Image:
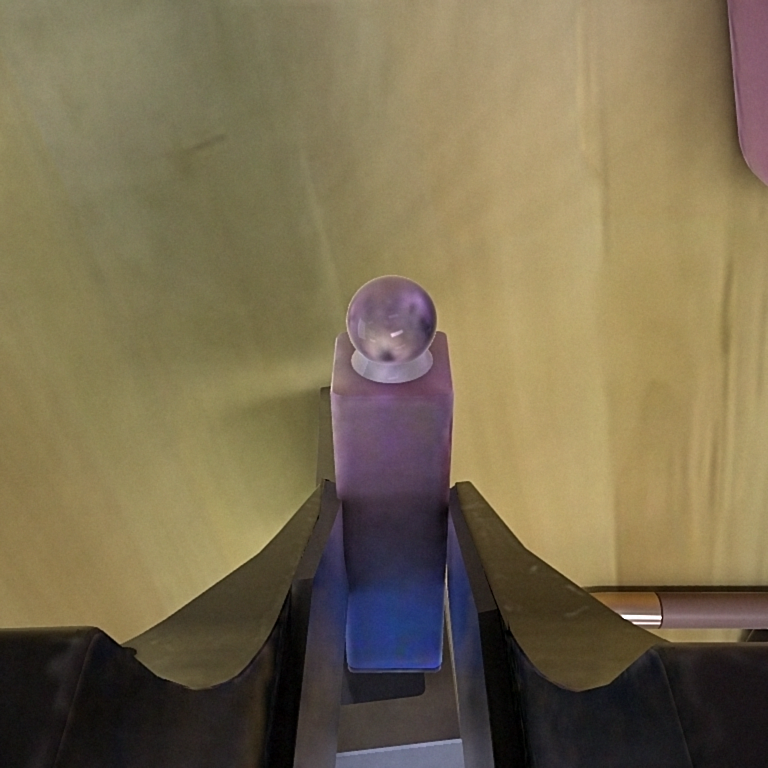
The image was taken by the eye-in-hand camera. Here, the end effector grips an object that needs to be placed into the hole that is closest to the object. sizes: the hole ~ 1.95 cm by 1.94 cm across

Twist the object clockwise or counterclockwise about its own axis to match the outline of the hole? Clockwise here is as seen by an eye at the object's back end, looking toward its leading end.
counterclockwise
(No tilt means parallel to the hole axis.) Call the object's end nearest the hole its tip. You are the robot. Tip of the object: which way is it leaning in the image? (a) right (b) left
b
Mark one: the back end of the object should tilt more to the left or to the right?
left
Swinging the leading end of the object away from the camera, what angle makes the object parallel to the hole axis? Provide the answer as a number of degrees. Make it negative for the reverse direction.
-2.0
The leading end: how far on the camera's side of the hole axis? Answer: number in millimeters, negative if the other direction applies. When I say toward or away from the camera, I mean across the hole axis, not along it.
2
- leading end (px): (394, 634)
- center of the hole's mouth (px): (377, 661)
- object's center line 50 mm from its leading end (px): (392, 449)
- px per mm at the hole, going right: 4.6
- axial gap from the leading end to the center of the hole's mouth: 9 mm
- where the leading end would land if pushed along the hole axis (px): (400, 662)
